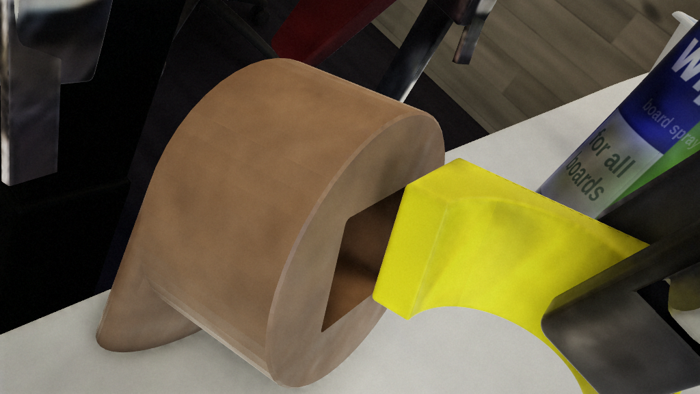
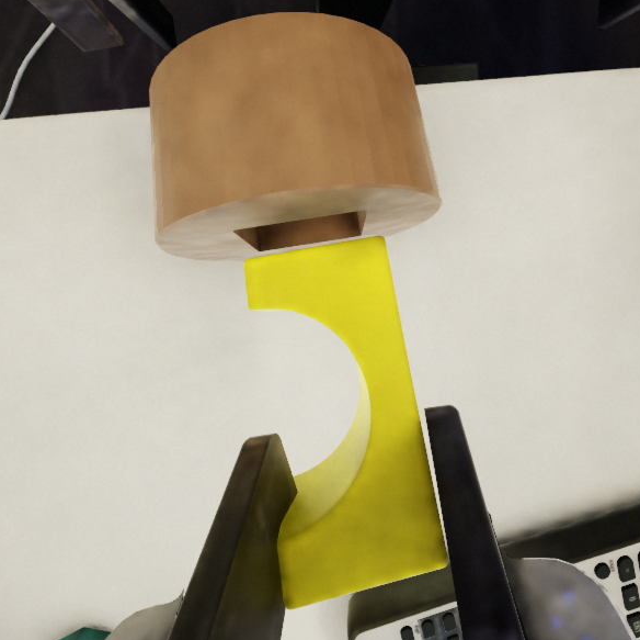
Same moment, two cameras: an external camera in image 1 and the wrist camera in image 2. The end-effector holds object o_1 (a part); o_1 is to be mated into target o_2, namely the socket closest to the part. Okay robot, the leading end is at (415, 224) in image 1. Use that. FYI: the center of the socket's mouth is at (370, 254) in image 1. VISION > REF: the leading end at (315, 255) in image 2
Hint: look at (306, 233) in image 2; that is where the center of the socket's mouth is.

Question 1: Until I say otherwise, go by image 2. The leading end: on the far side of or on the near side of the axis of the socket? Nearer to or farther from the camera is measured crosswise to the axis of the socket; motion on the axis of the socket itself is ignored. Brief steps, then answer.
Image 2: leading end at (315, 255), socket at (306, 233)
Image 1: leading end at (415, 224), socket at (370, 254)
Let g be the gap along the axis, d the offset away from image 2's camera, and s the offset to the right in image 2
s ≈ 1.6 mm
In image 2 it looks 5.6 mm out along the axis: 0.98 g + 0.21 d = 5.6
In image 1 it looks -11.5 mm across the axis (down is positive): 0.84 d - 0.54 s = -11.5
Solving: g = 8.4 mm, d = -12.7 mm
Final answer: Near side
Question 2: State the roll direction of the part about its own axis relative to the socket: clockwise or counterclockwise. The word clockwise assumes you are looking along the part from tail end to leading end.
Clockwise
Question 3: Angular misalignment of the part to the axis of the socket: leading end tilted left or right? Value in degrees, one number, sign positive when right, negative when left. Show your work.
Leading end at (315, 255)
50 mm back along its center line: (353, 489)
If it were straight, that would be at (349, 491)
The difference has a component of 4.2 px right
At about 4.8 px/mm, that's 4.2 / 4.8 = 0.9 mm
Its tail end leans asin(0.9 / 50) = 1° that way, so its leading end points left
Final answer: -1
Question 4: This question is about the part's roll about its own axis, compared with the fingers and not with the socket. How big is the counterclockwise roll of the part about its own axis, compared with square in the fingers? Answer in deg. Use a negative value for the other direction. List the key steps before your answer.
Across its leading end, its midline runs from (253, 266) to (375, 245)
Square in the fingers, that would run from (257, 267) to (375, 243)
So it's rolled about 13° clockwise
Final answer: -13
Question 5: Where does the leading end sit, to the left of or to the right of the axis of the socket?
Right
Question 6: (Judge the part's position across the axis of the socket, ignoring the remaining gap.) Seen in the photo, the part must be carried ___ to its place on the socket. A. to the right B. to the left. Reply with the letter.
B
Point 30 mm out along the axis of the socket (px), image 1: (478, 314)
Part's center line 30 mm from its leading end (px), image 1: (534, 284)
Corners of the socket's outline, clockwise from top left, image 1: (346, 219), (417, 179), (387, 281), (319, 335)
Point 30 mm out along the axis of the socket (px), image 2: (322, 346)
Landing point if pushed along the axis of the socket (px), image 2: (310, 222)
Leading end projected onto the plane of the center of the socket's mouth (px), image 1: (385, 209)
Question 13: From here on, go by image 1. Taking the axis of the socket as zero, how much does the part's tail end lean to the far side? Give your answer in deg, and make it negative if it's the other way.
1
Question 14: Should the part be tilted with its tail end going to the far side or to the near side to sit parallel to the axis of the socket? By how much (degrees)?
Near side, 1°
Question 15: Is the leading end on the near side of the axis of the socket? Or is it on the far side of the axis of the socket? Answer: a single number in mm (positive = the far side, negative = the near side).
-5.0
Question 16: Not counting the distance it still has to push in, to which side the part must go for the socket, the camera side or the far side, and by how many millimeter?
To the far side, 5.0 mm.
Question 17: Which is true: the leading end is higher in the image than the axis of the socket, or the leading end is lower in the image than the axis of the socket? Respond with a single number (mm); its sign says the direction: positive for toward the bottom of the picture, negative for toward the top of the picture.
-11.7
